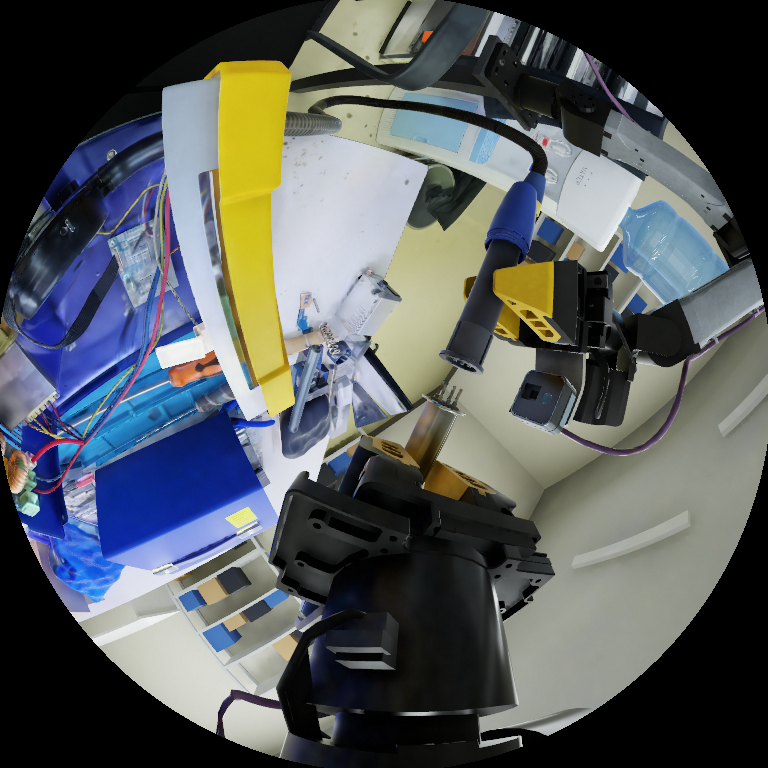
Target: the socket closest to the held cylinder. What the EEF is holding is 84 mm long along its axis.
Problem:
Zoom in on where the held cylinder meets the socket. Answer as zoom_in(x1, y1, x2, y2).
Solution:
zoom_in(400, 320, 530, 450)
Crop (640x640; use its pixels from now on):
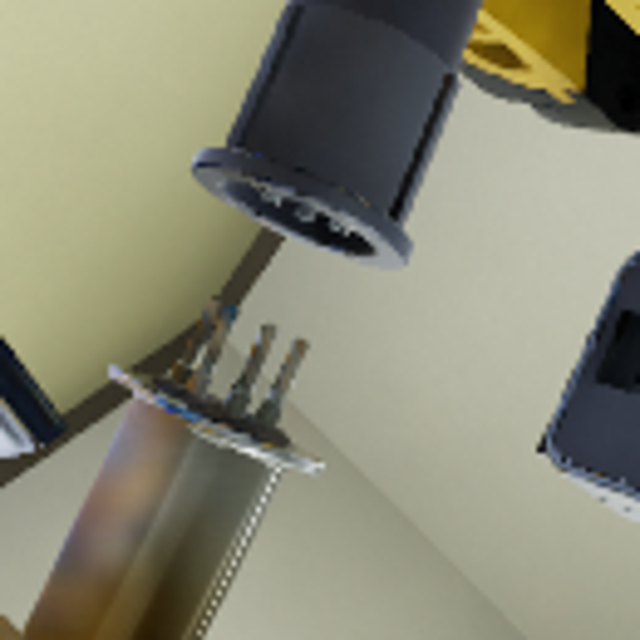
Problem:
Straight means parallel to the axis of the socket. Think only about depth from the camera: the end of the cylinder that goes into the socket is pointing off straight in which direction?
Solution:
Toward the camera
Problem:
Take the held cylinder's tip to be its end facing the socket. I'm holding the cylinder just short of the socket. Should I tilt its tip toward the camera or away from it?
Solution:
Away from the camera.
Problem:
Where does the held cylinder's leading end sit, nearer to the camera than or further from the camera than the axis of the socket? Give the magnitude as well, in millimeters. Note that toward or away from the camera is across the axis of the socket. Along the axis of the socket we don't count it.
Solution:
Unclear from this view: probably between 7.0 mm nearer and 8.0 mm further. I'd look again from closer, or from another side.
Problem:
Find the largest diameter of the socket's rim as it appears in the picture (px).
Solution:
168
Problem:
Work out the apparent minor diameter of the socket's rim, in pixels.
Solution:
30
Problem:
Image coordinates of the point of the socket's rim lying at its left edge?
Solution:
[221, 184]
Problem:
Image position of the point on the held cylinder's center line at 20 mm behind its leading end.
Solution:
[193, 469]
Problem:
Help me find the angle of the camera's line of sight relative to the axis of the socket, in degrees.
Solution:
80
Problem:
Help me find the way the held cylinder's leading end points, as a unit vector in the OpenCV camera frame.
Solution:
[0.41, -0.91, -0.09]
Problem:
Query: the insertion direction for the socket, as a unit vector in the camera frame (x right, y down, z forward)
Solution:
[0.43, -0.90, -0.01]
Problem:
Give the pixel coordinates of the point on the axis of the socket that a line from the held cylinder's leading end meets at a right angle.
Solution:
[253, 319]
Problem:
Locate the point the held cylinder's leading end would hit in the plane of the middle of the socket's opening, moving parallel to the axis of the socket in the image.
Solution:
[308, 216]
